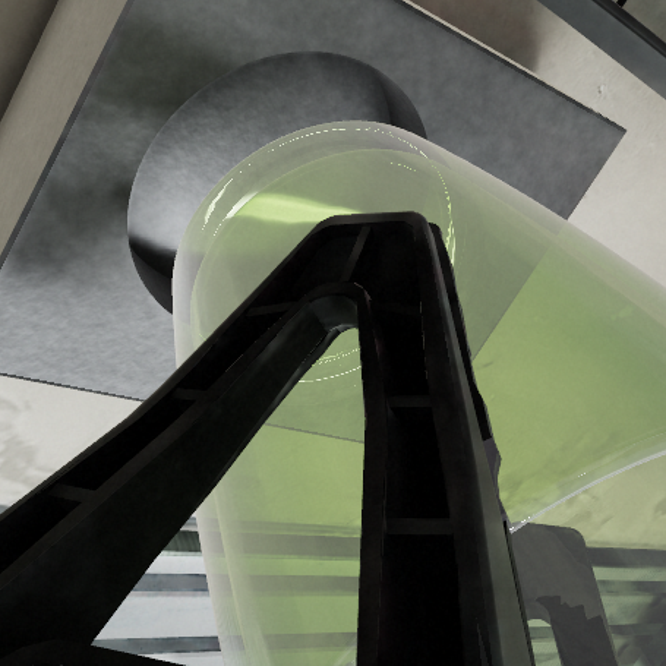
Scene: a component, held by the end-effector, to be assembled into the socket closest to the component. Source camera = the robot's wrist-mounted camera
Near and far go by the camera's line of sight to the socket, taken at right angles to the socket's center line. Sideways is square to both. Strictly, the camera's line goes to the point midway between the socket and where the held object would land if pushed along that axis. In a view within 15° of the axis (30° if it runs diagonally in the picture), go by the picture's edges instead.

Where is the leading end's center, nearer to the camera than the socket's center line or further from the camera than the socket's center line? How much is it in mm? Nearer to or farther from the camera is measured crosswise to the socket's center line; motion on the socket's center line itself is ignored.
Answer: nearer, 0.6 mm
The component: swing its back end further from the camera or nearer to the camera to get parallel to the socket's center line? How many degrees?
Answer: nearer, 1.0 deg
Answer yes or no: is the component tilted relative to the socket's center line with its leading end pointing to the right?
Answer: yes
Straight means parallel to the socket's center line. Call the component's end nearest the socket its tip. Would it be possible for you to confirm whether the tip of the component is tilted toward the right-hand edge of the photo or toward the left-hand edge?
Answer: It is tilted toward the right-hand edge.
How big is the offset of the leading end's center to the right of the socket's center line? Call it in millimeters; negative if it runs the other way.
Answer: -0.7
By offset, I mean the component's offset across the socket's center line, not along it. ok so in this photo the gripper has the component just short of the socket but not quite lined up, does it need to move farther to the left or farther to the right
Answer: farther to the right
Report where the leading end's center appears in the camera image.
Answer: (323, 256)
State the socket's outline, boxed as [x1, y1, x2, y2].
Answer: [127, 52, 429, 338]
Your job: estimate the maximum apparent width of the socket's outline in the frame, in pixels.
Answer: 323 px
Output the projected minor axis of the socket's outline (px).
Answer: 261 px
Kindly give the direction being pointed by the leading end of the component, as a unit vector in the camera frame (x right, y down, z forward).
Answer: [-0.37, -0.50, 0.78]
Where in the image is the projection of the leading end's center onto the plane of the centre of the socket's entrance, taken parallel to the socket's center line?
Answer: (284, 205)
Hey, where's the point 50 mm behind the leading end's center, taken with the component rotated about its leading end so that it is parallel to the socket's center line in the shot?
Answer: (450, 423)
